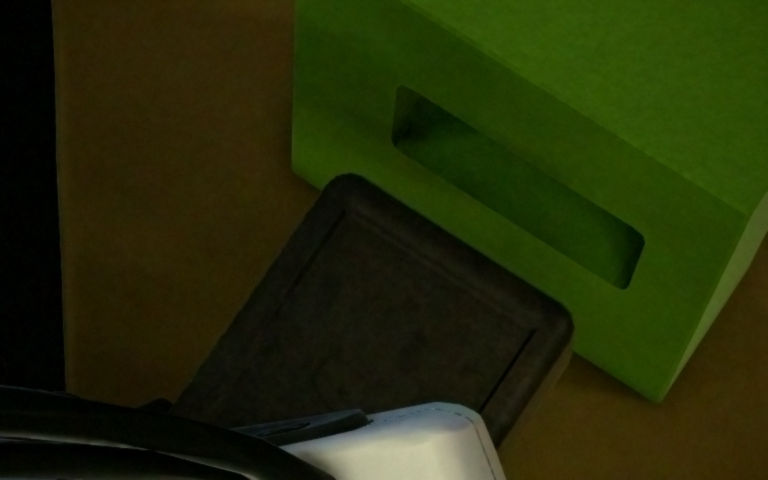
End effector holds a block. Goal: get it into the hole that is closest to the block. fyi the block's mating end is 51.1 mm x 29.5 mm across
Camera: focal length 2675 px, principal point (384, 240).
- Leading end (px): (465, 253)
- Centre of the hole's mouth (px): (514, 189)
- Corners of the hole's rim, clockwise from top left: (397, 80), (647, 236), (625, 293), (390, 145)
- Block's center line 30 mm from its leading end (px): (371, 392)
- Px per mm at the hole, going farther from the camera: 1.9
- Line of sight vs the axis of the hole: 70°
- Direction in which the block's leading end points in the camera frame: [0.56, -0.82, 0.15]
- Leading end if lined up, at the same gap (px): (457, 271)
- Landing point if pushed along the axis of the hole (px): (523, 169)
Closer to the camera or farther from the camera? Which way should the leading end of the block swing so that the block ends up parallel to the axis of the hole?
Farther
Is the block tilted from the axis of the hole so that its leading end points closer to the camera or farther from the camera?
Closer
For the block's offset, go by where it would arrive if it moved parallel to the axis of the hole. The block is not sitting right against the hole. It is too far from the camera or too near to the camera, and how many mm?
Too near to the camera, by 11 mm.
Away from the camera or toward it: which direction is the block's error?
Toward the camera.
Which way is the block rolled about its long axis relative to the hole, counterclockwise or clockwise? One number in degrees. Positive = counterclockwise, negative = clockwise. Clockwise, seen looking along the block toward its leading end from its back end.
0
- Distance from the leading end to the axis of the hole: 1.1 cm
